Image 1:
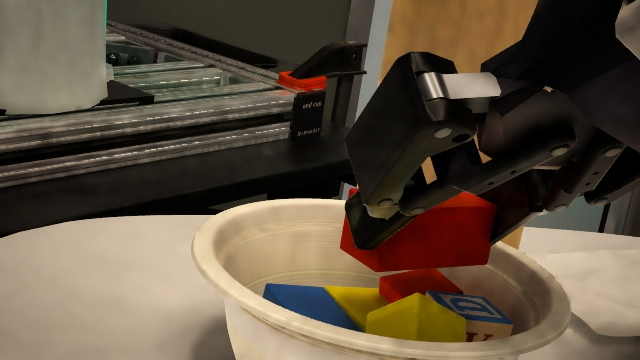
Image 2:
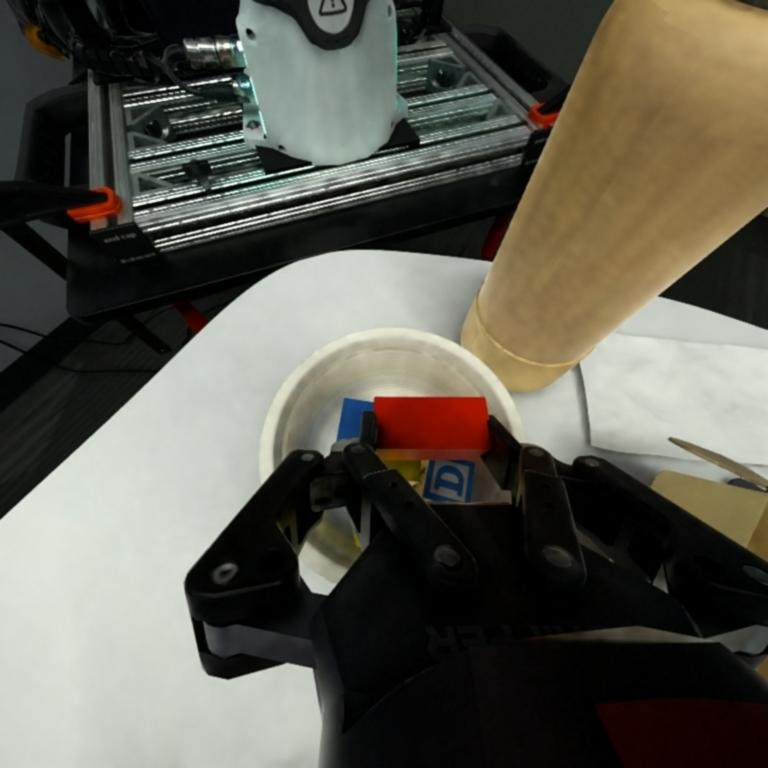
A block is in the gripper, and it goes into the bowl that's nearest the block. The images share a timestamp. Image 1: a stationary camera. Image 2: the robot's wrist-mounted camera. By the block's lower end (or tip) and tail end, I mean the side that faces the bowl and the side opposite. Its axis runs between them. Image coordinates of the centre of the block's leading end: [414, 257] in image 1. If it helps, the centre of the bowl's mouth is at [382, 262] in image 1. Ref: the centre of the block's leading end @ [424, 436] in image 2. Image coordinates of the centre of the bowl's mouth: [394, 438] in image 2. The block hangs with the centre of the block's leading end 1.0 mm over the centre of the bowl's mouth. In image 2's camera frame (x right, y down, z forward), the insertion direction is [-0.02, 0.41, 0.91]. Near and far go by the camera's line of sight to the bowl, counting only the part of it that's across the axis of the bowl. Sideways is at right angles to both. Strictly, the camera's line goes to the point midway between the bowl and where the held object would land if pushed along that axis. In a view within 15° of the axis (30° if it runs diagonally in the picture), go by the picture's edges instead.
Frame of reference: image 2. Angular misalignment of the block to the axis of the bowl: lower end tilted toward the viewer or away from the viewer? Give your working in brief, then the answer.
Lower end at [424, 436]
20 mm back along its center line: [430, 425]
If it were straight, that would be at [429, 426]
The difference has a component of 1.3 px away from the viewer
At about 1.81 px/mm, that's 1.3 / 1.81 = 0.7 mm
Its tail end leans asin(0.7 / 20) = 2° that way, so its lower end points toward the viewer
Final answer: Toward
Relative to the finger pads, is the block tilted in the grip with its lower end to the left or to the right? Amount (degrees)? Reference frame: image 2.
1° right
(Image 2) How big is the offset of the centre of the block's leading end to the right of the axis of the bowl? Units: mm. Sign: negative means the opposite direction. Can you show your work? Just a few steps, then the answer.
Lower end at [424, 436], bowl at [394, 438]
Gap along the axis ≈ 1.0 mm
Pushed straight in, it lands at [423, 436]
Its miss has a component of 26.5 px to the right
Scale that way ≈ 1.73 px/mm
Offset = 26.5 / 1.73 = 15.3 mm
Final answer: 15.3
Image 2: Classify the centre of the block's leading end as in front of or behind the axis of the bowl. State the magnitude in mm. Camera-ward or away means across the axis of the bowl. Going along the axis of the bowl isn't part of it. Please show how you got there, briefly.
Image 2: lower end at [424, 436], bowl at [394, 438]
Image 1: lower end at [414, 257], bowl at [382, 262]
Let g be the gap along the axis, d the offset away from image 2's camera, and s the offset to the right in image 2
s ≈ 15.3 mm
In image 2 it looks 4.9 mm out along the axis: 0.25 g + 0.95 d - 0.16 s = 4.9
In image 1 it looks 4.9 mm out along the axis: 0.93 g + 0.34 d + 0.09 s = 4.9
Solving: g = 1.1 mm, d = 7.5 mm
Final answer: 7.5 mm behind
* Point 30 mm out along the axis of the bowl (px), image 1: [394, 194]
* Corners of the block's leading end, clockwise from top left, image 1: [338, 248], [448, 242], [488, 265], [375, 273]
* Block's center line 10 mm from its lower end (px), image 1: [418, 234]
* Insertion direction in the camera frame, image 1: [-0.16, 0.94, 0.29]
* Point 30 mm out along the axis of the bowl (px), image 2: [398, 423]
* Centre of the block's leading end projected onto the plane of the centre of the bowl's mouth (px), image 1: [413, 259]
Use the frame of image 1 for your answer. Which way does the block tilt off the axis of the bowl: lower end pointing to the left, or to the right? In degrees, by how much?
0°
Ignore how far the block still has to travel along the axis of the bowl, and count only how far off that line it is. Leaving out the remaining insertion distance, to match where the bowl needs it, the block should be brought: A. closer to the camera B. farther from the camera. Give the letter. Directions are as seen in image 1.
A
